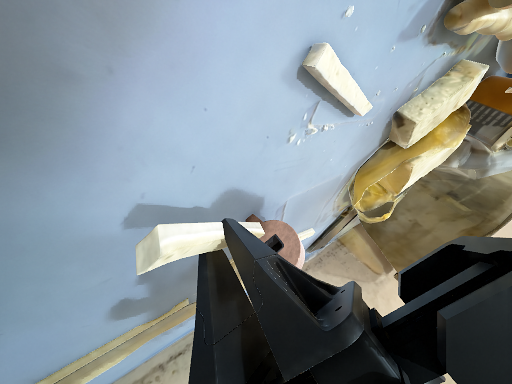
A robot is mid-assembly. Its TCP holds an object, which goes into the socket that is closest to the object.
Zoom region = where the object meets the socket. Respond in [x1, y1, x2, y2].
[170, 160, 300, 290]
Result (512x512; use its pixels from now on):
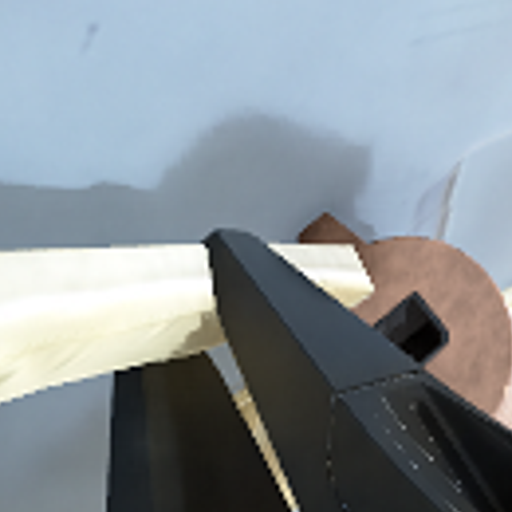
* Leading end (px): (337, 285)
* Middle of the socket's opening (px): (400, 343)
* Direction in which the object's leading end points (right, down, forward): [0.42, 0.13, 0.90]

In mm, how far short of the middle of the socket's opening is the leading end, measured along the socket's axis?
Unclear at this size: probably 20 to 41 mm. A closer look would help.
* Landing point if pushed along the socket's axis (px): (381, 321)
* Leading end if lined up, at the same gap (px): (358, 311)

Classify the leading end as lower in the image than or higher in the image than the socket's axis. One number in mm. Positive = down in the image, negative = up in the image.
-5.8

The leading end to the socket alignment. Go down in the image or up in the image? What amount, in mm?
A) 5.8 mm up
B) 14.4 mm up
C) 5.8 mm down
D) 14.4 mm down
C

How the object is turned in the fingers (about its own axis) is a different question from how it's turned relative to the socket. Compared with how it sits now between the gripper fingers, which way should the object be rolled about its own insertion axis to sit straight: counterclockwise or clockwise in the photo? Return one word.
counterclockwise

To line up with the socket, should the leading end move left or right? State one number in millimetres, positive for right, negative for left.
4.6

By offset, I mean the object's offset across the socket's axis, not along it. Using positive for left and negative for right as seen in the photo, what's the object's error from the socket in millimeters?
+4.6 mm

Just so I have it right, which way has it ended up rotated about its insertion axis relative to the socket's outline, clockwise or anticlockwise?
Clockwise

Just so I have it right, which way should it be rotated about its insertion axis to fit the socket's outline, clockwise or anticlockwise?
Anticlockwise

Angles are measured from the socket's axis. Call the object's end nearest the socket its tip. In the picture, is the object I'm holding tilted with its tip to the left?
No

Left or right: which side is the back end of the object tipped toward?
Left

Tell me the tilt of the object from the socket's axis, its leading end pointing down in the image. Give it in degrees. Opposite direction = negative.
-17.2

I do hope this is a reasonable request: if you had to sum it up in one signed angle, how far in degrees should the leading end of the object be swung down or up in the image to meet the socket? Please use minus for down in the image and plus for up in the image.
-17.2°
